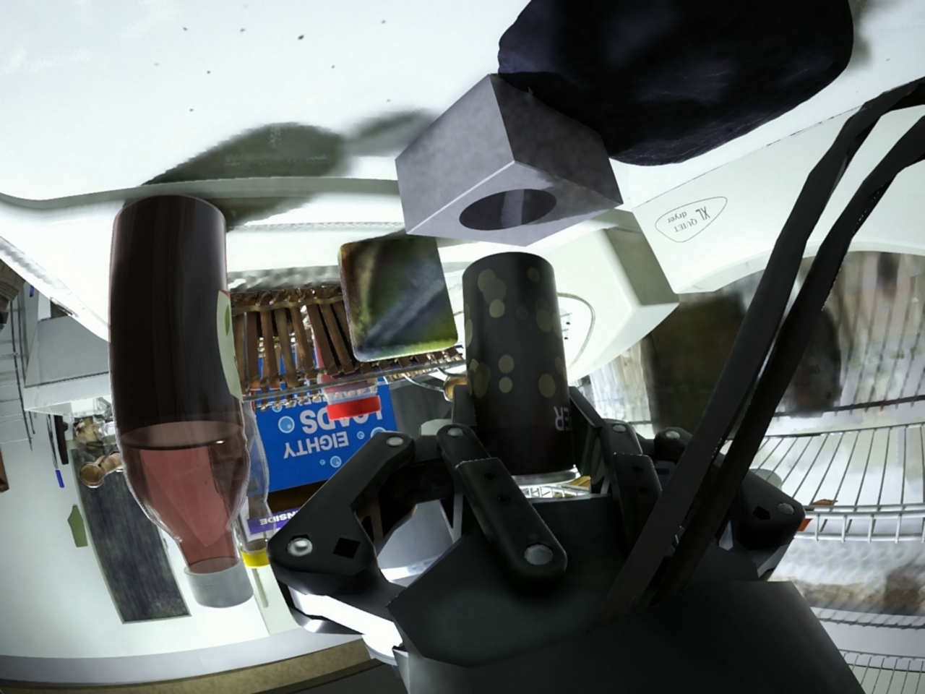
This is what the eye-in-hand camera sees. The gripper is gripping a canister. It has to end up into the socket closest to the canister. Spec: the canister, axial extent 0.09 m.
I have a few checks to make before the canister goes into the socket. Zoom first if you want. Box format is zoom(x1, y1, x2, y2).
zoom(250, 50, 750, 550)
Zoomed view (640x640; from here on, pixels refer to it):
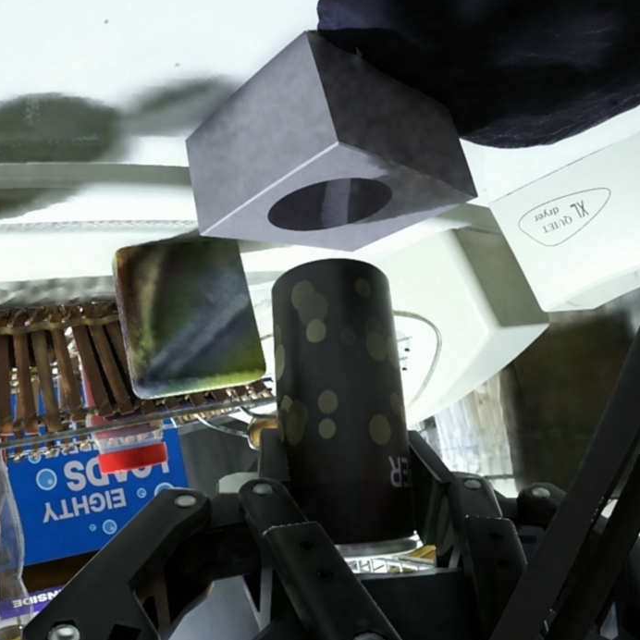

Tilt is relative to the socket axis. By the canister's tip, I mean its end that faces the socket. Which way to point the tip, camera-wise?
Toward the camera.

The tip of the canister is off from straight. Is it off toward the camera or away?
away

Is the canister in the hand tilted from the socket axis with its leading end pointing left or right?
right

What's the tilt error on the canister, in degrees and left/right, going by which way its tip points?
5° right
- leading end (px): (329, 283)
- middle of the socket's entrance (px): (330, 206)
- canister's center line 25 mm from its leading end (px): (337, 352)
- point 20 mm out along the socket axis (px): (342, 258)
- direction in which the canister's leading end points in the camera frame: [-0.06, -0.96, 0.28]
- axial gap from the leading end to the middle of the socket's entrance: 27.7 mm
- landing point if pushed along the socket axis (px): (313, 210)
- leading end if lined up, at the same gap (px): (347, 279)
